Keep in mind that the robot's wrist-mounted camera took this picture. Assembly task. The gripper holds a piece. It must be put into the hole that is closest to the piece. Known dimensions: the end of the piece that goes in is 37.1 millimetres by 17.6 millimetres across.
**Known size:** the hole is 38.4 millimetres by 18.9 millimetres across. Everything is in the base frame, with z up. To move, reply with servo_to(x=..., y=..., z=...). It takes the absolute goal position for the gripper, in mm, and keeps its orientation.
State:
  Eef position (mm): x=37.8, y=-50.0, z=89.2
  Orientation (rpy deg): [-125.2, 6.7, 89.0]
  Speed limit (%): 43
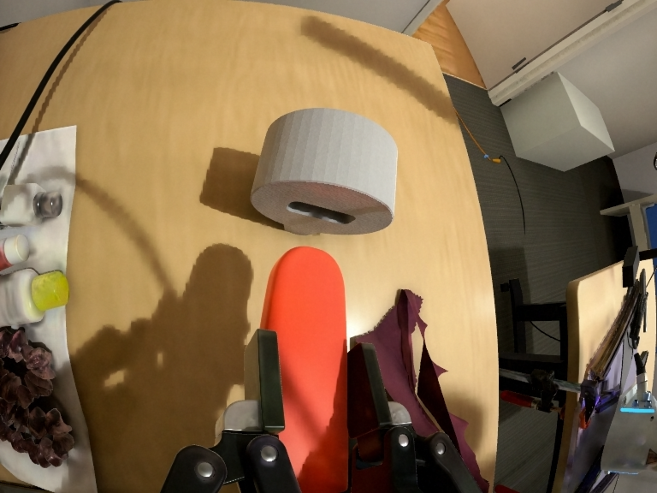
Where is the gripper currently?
x=37.8, y=-50.0, z=89.2
